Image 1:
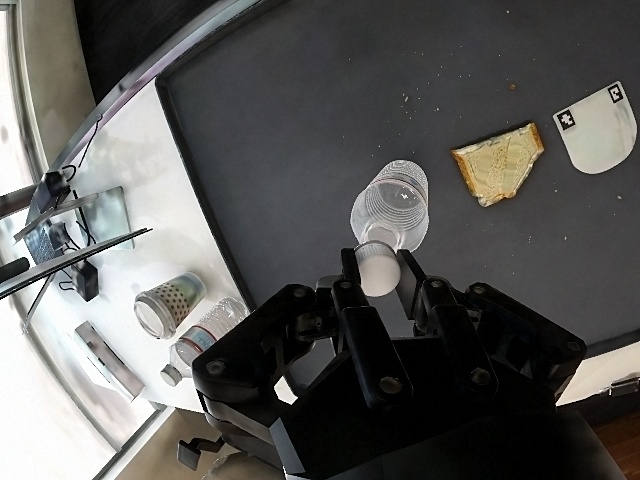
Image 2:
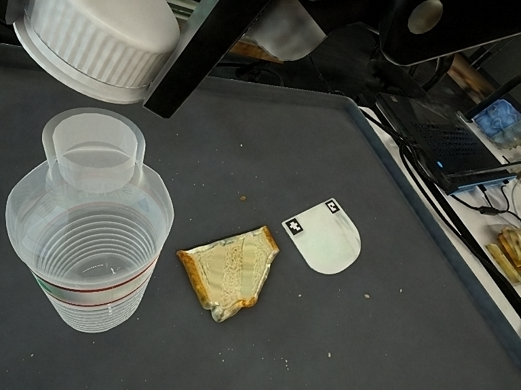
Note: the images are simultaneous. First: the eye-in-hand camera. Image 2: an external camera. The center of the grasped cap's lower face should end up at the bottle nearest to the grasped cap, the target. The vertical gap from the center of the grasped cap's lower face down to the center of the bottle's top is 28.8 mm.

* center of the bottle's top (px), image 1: (380, 242)
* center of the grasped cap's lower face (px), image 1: (372, 262)
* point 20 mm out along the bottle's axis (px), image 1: (375, 255)
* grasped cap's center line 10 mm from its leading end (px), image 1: (375, 270)
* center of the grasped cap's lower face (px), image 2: (93, 53)
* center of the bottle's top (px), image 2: (97, 139)
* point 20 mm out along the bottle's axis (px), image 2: (96, 85)
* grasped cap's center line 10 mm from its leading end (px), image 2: (110, 18)
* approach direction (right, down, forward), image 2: [-0.42, 0.52, 0.74]
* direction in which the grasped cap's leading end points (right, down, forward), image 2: [-0.70, 0.42, 0.58]
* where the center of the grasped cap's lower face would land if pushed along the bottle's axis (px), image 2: (97, 139)
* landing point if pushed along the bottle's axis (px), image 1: (380, 243)

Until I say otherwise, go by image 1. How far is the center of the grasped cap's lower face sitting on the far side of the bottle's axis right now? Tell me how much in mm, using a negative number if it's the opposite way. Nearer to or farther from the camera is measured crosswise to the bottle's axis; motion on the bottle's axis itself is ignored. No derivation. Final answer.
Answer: 0.2

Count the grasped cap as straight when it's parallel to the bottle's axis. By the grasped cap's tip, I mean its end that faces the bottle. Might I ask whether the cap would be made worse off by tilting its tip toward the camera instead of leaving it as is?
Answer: No

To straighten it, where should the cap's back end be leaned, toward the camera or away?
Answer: It should be leaned away from the camera.

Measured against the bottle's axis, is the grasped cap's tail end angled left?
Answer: no

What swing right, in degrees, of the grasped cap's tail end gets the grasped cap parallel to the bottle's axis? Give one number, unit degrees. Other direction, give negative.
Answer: -18
